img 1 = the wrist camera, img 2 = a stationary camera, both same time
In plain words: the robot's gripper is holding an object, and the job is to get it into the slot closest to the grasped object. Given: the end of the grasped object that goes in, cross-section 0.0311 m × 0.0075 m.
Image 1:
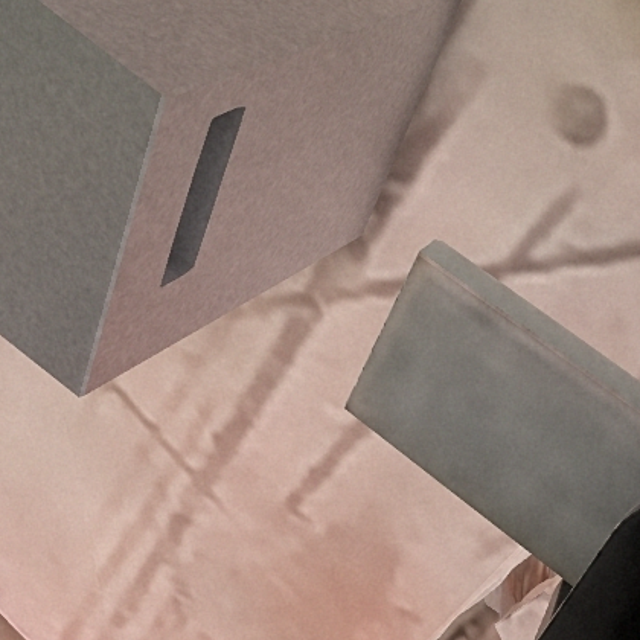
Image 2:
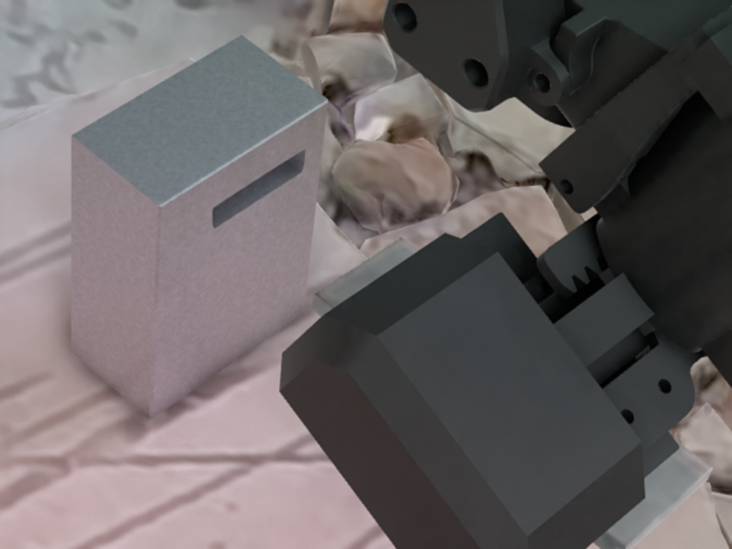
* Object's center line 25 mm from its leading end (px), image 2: [431, 332]
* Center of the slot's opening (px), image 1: [201, 199]
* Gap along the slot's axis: 33.5 mm
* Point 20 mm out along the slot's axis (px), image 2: [316, 233]
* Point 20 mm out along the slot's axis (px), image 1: [305, 279]
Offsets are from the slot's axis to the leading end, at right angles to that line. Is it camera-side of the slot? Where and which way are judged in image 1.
No.
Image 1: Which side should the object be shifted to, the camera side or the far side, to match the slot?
The camera side, 2.3 mm.
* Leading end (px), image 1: [388, 324]
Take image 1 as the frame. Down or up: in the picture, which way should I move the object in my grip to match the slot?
down
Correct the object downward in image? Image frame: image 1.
Yes
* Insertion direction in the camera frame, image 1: [-0.79, -0.61, 0.08]
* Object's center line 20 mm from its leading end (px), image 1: [495, 403]
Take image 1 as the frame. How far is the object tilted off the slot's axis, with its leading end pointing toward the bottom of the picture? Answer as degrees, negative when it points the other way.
1.2
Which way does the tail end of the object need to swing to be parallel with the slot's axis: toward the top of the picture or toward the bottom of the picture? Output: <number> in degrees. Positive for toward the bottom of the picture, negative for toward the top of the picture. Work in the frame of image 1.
1.2
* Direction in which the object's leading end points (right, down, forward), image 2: [-0.72, -0.56, 0.40]
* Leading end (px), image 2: [355, 273]
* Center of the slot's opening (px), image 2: [259, 188]
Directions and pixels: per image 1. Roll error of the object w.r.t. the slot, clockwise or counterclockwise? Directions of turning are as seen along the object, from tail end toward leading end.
Clockwise
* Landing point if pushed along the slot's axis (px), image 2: [259, 197]
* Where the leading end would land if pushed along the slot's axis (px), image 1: [215, 191]
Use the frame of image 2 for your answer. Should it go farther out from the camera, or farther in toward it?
Farther in toward the camera, 2.9 mm.
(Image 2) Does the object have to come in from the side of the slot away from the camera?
Yes
